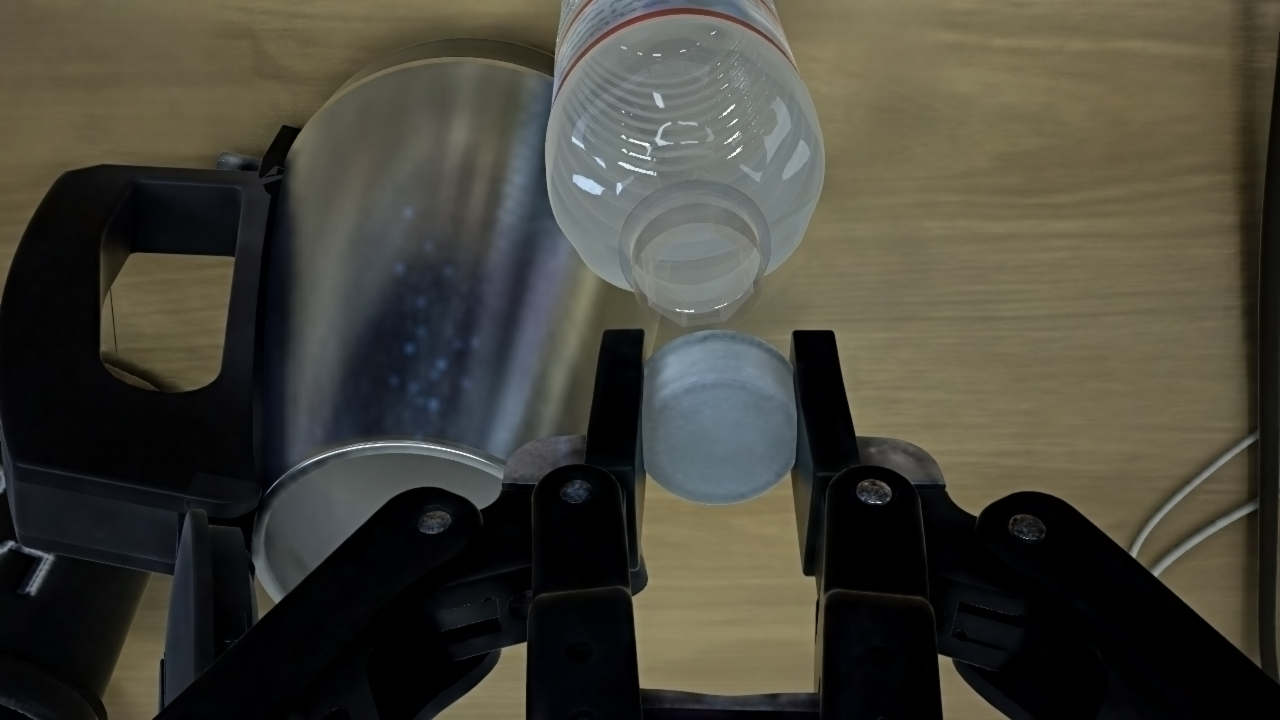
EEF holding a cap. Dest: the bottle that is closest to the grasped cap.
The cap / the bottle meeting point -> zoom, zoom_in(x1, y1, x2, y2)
zoom_in(530, 160, 890, 520)
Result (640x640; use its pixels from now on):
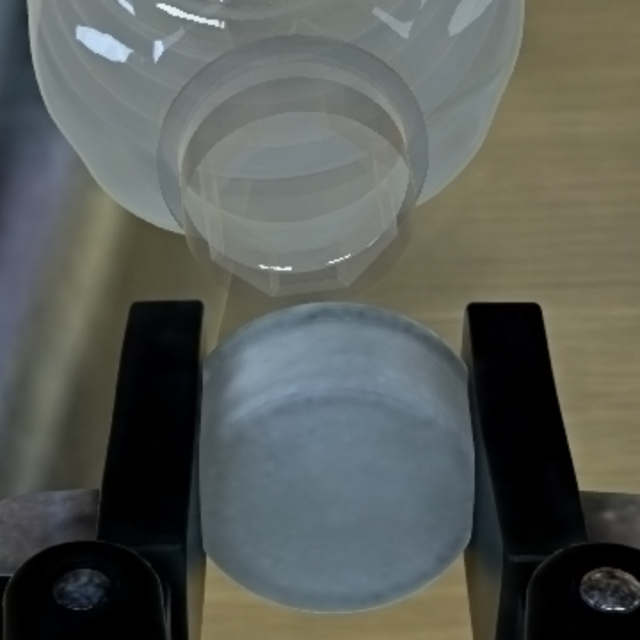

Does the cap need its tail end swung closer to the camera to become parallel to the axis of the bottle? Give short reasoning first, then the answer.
Leading end at (331, 429)
10 mm back along its center line: (334, 493)
If it were straight, that would be at (340, 499)
The difference has a component of 6.2 px closer to the camera
At about 8.23 px/mm, that's 6.2 / 8.23 = 0.8 mm
Its tail end leans asin(0.8 / 10) = 5° that way, so its leading end points farther from the camera
Final answer: No

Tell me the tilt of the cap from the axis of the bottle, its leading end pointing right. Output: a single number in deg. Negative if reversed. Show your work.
Leading end at (331, 429)
10 mm back along its center line: (334, 493)
If it were straight, that would be at (340, 499)
The difference has a component of 5.6 px left
At about 11.03 px/mm, that's 5.6 / 11.03 = 0.5 mm
Its tail end leans asin(0.5 / 10) = 3° that way, so its leading end points right
Final answer: 3

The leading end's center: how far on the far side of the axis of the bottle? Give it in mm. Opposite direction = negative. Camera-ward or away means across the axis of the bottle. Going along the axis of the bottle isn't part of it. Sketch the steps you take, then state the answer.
Leading end at (331, 429), bottle at (299, 215)
Gap along the axis ≈ 30.9 mm
Pushed straight on, it lands at (307, 249)
Its miss has a component of 34.2 px farther from the camera
Scale that way ≈ 7.73 px/mm
Offset = 34.2 / 7.73 = 4.4 mm
Final answer: 4.4

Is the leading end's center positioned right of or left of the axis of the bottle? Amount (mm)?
0.3 mm right
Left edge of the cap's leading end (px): (181, 443)
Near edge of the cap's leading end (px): (315, 300)
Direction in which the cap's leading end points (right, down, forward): [0.04, -0.55, 0.84]
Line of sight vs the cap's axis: 36 degrees
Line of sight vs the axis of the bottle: 33 degrees
